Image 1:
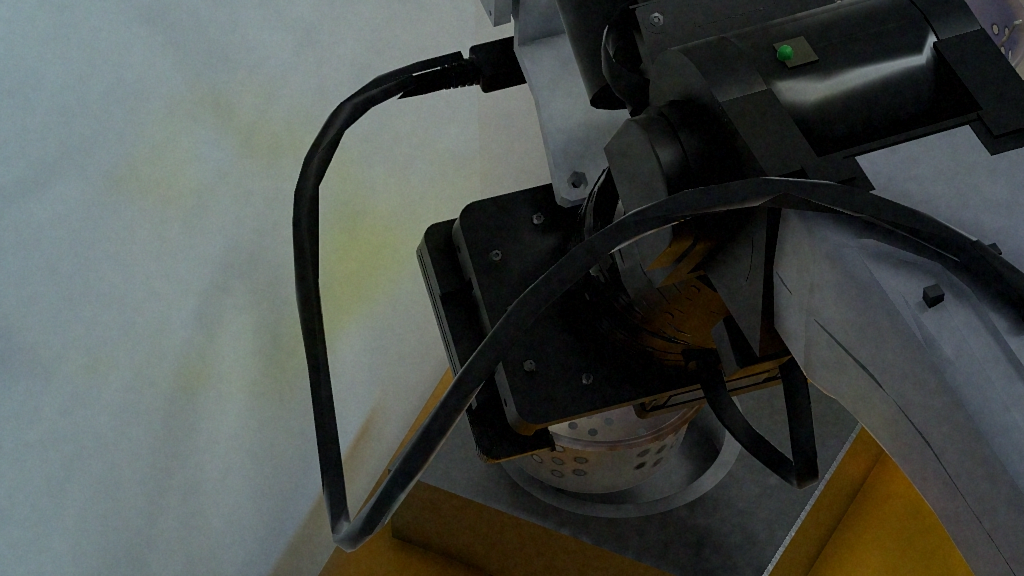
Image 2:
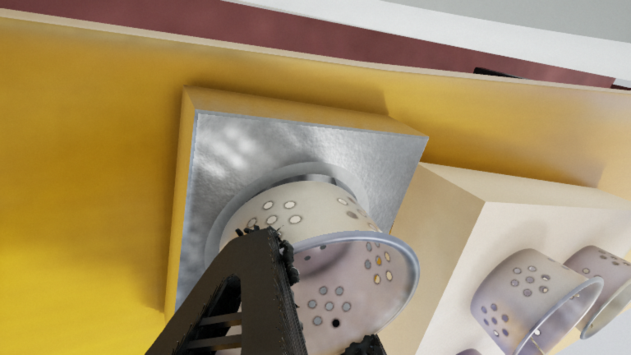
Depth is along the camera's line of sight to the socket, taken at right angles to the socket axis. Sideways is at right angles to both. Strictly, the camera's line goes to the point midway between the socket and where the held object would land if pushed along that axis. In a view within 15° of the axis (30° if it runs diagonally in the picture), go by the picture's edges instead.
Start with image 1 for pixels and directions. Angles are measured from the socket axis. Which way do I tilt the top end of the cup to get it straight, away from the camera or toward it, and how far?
Away from the camera, 10 degrees
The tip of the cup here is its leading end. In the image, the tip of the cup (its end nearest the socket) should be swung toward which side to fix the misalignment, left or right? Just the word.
right
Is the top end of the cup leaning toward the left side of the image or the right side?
Right side
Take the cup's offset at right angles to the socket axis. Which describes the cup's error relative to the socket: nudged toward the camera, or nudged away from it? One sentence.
It's nudged toward the camera.
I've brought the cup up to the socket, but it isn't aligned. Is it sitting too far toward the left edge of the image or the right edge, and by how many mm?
The left edge, 8.6 mm
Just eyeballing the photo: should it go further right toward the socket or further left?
It should go further right.
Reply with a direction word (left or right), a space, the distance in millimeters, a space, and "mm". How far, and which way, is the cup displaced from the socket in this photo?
left 8.6 mm
